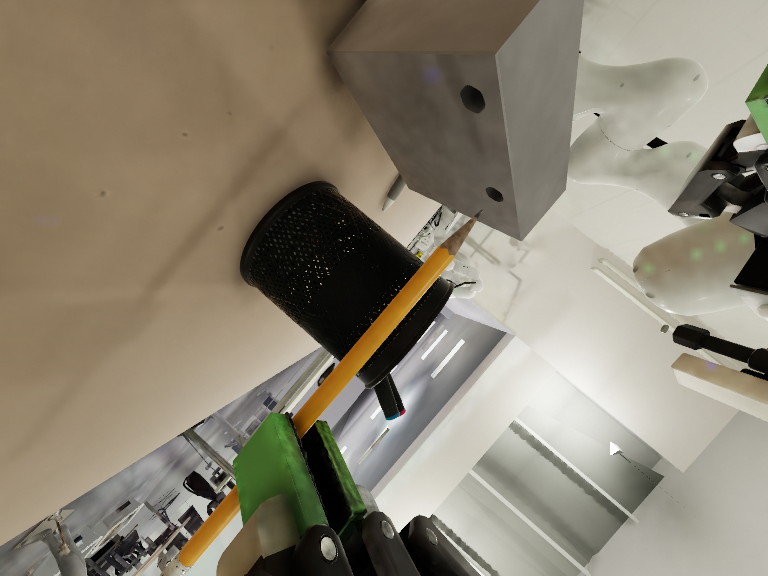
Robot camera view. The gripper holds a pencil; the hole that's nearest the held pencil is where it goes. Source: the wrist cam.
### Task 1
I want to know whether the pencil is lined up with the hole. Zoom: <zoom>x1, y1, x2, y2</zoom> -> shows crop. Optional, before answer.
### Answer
<zoom>400, 150, 540, 290</zoom>
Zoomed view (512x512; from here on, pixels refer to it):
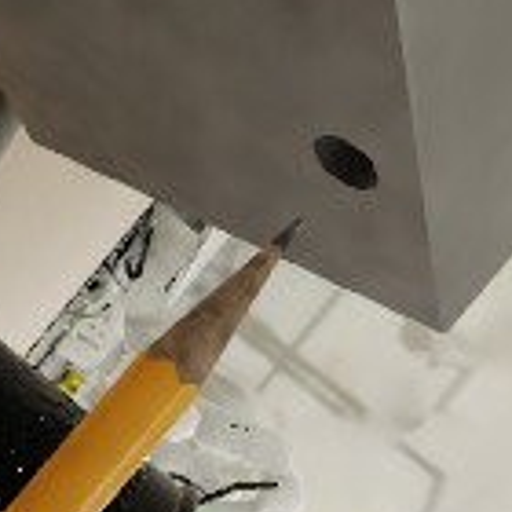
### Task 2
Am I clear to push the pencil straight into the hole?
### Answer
No. Shift the pencil 2.7 mm away from the camera. Then push it straight in.
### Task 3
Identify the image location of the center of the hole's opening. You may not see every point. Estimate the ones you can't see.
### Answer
(345, 163)
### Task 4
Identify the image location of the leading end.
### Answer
(300, 219)
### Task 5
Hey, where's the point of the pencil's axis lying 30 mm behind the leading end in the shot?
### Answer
(102, 452)
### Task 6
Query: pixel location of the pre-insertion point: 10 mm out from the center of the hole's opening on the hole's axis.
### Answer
(280, 239)
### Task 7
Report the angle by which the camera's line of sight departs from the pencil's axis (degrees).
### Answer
67°
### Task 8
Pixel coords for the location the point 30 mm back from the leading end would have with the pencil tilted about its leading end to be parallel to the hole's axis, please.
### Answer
(102, 453)
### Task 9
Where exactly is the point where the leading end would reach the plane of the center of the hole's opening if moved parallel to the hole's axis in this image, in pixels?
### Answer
(355, 153)
